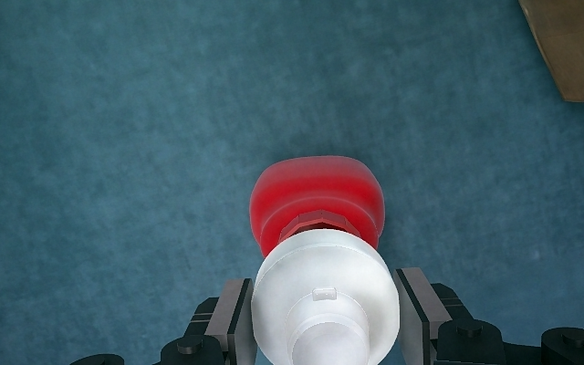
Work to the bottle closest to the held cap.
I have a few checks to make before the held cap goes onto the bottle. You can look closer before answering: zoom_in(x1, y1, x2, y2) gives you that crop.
zoom_in(200, 55, 510, 365)
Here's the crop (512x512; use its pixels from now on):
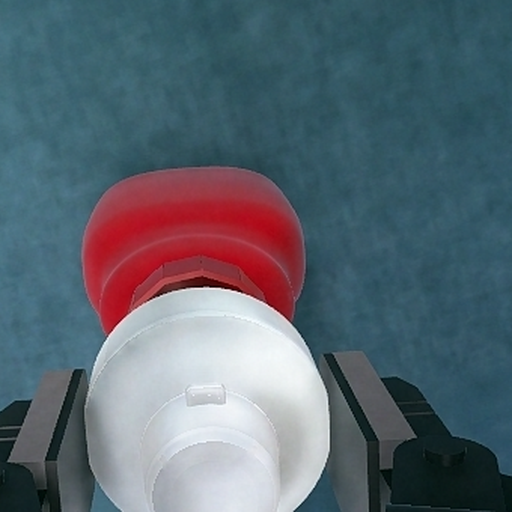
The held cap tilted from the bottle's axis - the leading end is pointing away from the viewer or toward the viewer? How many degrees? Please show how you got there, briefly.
If it were straight, the held cap would be seen about 23° from end-on
It's seen about 24° from end-on
Its back end leans 24 - 23 = 1° away from the viewer, so its leading end points toward the viewer
Answer: Toward, 1°
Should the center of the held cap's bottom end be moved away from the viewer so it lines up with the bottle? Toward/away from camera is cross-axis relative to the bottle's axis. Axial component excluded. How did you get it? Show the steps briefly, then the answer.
Leading end at (204, 395), bottle at (199, 345)
Gap along the axis ≈ 43.2 mm
Pushed straight on, it lands at (198, 319)
Its miss has a component of 25.6 px toward the viewer
Scale that way ≈ 4.14 px/mm
Offset = 25.6 / 4.14 = 6.2 mm
Answer: Yes
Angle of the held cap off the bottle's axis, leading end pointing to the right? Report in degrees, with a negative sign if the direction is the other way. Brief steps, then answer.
Leading end at (204, 395)
30 mm back along its center line: (211, 478)
If it were straight, that would be at (210, 477)
The difference has a component of 1.6 px to the right
At about 6.74 px/mm, that's 1.6 / 6.74 = 0.2 mm
Its back end leans asin(0.2 / 30) = 0° that way
Answer: 0
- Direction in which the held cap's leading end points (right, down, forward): [0.02, -0.21, 0.98]
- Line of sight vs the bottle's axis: 20°
